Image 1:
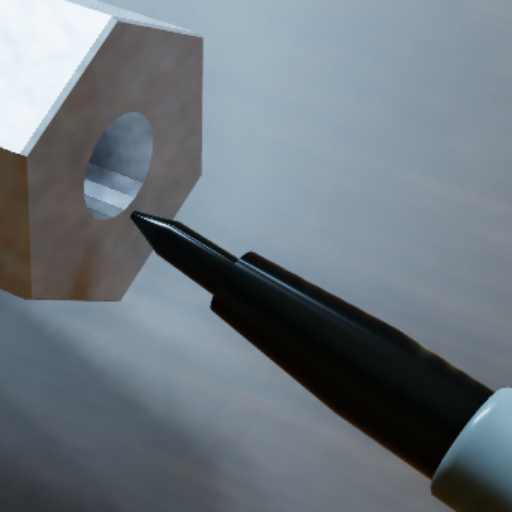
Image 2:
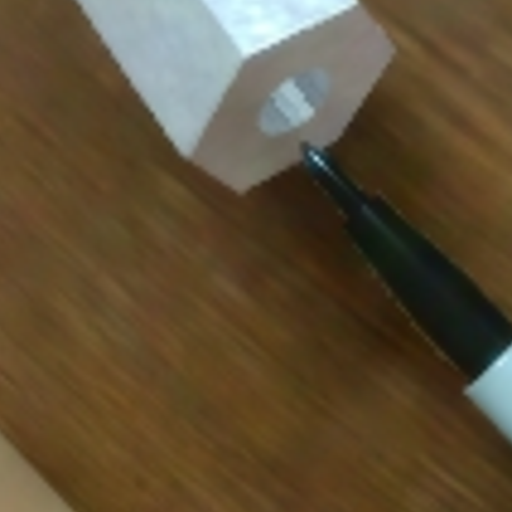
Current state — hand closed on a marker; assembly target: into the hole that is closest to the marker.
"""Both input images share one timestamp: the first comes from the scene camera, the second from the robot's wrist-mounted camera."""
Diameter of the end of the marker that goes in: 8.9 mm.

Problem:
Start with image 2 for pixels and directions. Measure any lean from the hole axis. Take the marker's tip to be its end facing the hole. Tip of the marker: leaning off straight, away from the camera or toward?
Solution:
Toward
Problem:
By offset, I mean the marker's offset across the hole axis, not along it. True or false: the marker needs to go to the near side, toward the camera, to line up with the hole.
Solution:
True
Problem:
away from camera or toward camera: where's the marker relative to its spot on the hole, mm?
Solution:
away from camera, 2.8 mm
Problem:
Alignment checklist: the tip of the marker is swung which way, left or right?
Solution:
left
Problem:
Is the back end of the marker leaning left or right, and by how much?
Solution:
Right, 3°
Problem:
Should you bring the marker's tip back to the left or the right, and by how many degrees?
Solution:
The right, 3°
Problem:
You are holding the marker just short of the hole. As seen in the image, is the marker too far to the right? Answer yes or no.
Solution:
No
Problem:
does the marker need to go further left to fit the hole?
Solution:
no
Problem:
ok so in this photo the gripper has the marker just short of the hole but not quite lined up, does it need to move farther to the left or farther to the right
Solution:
farther to the right
